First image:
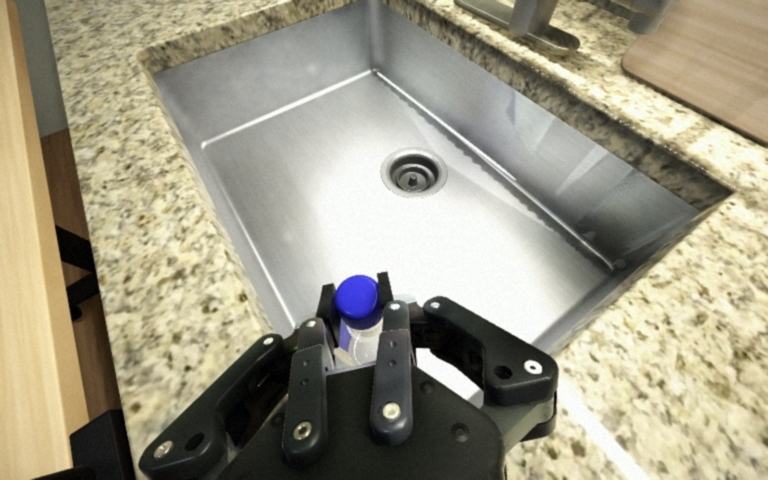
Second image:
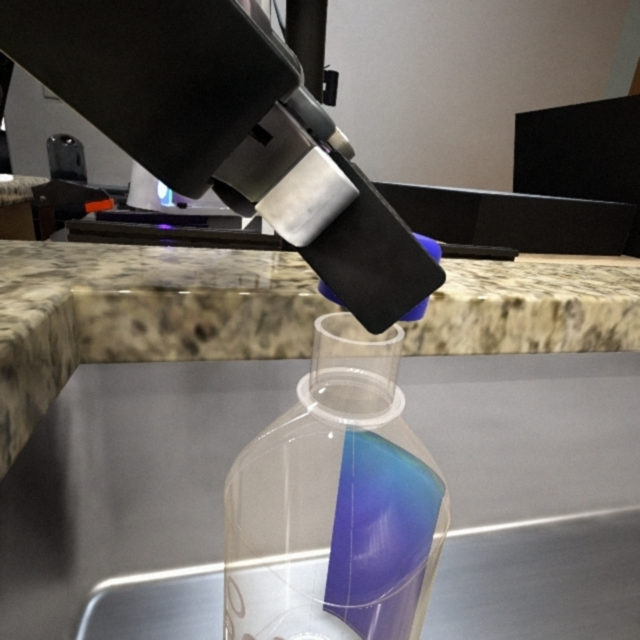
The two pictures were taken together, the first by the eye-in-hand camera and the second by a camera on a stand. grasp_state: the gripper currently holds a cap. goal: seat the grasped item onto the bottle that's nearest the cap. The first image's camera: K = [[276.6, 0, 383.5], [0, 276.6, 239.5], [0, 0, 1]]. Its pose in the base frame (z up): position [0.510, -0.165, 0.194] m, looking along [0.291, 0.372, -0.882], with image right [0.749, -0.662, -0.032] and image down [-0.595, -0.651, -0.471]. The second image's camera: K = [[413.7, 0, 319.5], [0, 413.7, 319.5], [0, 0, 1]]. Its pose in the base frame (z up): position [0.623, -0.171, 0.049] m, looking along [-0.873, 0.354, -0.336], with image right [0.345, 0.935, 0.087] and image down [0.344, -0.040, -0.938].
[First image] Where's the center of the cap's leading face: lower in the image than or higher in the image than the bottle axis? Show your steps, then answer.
Leading end at (362, 307), bottle at (365, 312)
Gap along the axis ≈ 7.7 mm
Pushed straight on, it lands at (363, 310)
Its miss has a component of 2.6 px up in the image
Scale that way ≈ 1.5 px/mm
Offset = 2.6 / 1.5 = 1.7 mm
=> higher

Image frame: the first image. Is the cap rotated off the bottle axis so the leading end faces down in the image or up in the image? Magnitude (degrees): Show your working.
Leading end at (362, 307)
10 mm back along its center line: (360, 300)
If it were straight, that would be at (361, 302)
The difference has a component of 2.0 px up in the image
At about 1.61 px/mm, that's 2.0 / 1.61 = 1.2 mm
Its rear end leans asin(1.2 / 10) = 7° that way, so its leading end points down in the image
=> down, 7 deg
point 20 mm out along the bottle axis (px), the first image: (362, 304)
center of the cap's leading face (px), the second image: (369, 301)
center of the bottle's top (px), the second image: (359, 327)
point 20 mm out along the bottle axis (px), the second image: (368, 256)
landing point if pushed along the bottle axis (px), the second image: (366, 327)

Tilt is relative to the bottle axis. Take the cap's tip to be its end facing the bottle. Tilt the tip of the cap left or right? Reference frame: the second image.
Right

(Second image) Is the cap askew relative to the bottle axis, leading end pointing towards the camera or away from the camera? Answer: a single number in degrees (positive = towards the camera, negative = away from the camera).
2

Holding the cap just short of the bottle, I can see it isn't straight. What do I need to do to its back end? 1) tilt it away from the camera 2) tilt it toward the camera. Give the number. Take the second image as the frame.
2
